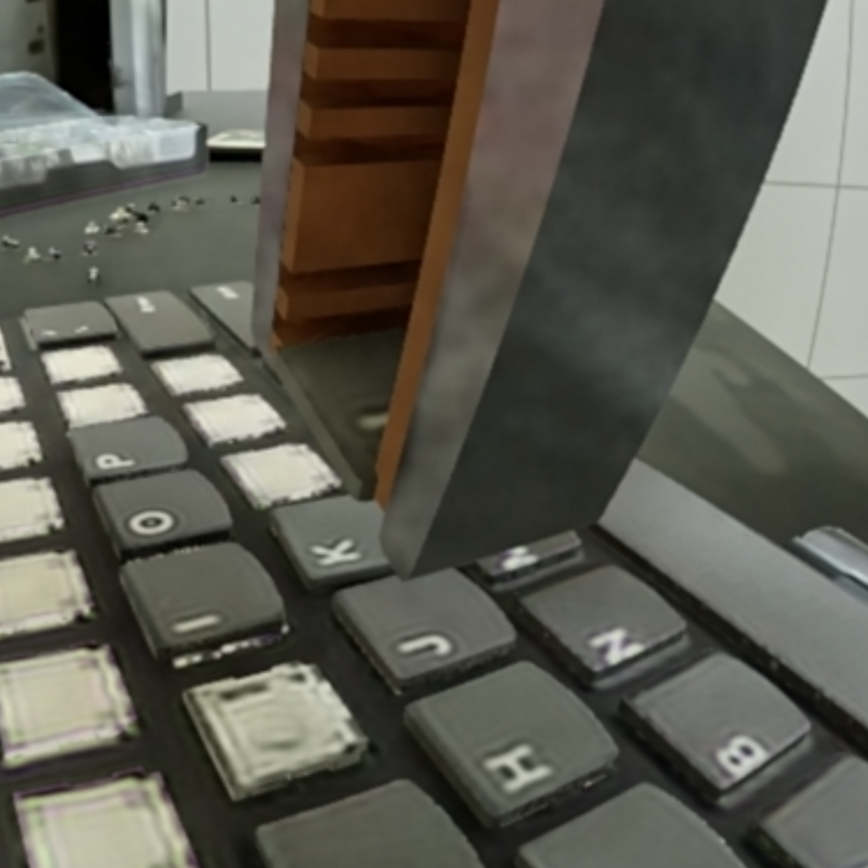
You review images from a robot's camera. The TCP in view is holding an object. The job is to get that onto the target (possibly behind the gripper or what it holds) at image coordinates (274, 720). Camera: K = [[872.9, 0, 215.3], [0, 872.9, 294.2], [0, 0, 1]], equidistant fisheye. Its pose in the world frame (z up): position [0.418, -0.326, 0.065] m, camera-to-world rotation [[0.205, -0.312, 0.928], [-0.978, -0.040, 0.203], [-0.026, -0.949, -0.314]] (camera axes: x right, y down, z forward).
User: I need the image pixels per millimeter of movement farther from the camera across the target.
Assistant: 7.6

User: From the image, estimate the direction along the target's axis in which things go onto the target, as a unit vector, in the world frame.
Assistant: [0.00, 0.00, -1.00]

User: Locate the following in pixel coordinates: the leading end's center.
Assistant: (406, 408)

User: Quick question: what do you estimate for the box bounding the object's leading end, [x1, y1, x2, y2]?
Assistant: [270, 333, 548, 504]

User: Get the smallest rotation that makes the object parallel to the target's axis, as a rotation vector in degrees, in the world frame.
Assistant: [-7, 13, 0]

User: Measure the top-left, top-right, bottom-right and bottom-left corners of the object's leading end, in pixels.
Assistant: (270, 363), (443, 333), (548, 454), (356, 504)

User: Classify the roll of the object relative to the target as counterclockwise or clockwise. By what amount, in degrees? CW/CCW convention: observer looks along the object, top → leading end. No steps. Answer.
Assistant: 1 degree clockwise

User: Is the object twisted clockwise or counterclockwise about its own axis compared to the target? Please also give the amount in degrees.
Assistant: 1 degree clockwise

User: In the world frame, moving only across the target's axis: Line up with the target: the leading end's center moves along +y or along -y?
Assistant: +y

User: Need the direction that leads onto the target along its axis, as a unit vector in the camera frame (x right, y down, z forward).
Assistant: [0.03, 0.95, 0.31]

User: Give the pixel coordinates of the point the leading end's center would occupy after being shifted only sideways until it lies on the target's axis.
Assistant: (278, 401)

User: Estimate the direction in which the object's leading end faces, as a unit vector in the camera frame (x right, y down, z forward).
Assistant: [-0.05, 0.84, 0.54]

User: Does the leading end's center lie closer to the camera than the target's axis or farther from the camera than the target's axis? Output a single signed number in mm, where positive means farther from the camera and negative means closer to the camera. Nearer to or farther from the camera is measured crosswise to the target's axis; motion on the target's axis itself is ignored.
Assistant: -0.5

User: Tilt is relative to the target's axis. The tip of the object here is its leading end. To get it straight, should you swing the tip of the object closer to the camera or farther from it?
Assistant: closer

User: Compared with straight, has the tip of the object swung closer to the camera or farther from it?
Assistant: farther

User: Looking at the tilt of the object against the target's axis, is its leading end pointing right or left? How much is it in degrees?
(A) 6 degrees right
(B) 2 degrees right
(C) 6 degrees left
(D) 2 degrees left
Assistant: C

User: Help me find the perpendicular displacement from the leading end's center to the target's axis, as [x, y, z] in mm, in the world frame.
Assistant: [0.0, 9.4, 0.0]

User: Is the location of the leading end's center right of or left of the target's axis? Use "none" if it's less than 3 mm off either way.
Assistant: right

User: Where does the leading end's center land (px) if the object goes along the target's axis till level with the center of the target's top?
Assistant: (376, 729)
